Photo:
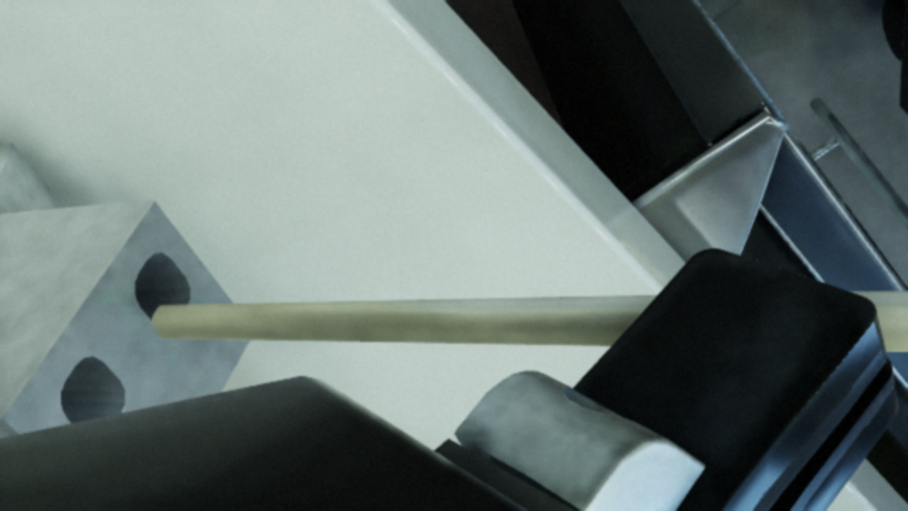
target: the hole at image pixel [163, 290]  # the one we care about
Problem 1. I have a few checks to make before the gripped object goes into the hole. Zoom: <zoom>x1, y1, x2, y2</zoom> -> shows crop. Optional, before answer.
<zoom>0, 170, 320, 490</zoom>
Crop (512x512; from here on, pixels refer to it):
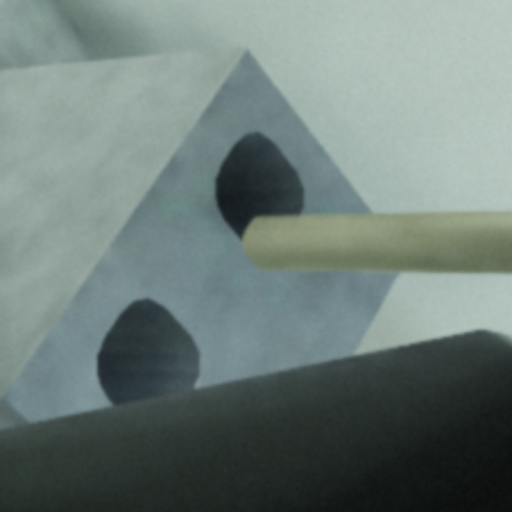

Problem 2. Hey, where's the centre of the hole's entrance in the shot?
(261, 192)

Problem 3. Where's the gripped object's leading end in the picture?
(262, 243)

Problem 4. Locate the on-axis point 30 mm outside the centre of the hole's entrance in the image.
(507, 183)

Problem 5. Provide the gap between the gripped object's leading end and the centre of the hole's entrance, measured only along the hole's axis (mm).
6 mm

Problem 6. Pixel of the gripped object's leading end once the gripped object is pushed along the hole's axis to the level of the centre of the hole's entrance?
(212, 244)

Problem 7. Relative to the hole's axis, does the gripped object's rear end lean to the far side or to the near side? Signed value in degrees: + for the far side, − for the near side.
0

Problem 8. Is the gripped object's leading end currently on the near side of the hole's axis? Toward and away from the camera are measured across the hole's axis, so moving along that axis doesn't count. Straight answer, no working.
Yes

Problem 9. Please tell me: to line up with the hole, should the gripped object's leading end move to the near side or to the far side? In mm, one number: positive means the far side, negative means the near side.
+6
